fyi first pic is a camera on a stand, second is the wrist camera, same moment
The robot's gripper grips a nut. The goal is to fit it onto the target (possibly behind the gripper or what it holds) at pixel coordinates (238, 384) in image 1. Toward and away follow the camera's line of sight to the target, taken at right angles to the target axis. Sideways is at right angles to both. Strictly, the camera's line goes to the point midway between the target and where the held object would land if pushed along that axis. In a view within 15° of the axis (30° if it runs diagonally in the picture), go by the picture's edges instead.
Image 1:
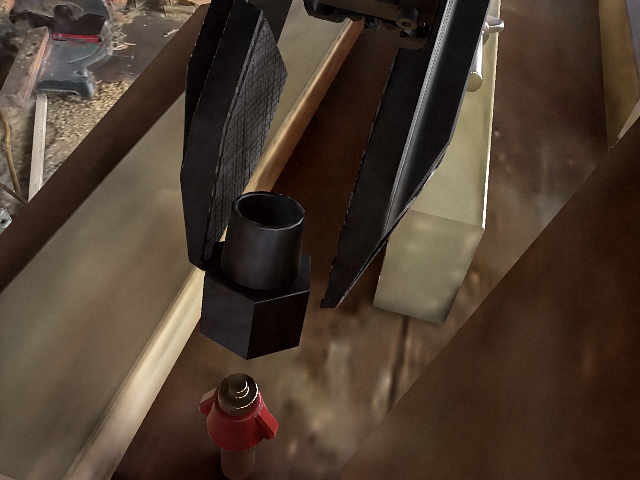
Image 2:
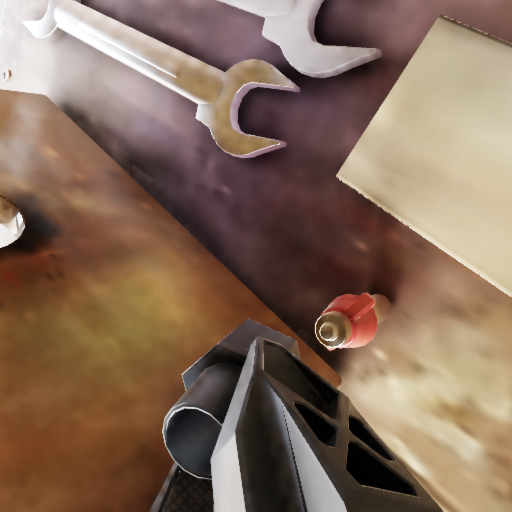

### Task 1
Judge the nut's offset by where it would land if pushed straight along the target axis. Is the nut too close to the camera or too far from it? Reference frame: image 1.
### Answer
Too close
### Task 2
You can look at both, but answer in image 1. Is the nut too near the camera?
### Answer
Yes
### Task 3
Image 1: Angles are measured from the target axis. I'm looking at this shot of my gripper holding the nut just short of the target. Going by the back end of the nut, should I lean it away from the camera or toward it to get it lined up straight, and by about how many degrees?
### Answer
Toward the camera, 13°
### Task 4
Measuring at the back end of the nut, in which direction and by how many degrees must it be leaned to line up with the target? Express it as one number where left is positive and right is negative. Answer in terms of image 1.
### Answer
+5°
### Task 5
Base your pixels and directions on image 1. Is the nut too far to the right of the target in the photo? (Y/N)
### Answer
Y
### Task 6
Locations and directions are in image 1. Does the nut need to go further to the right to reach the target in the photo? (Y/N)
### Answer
N
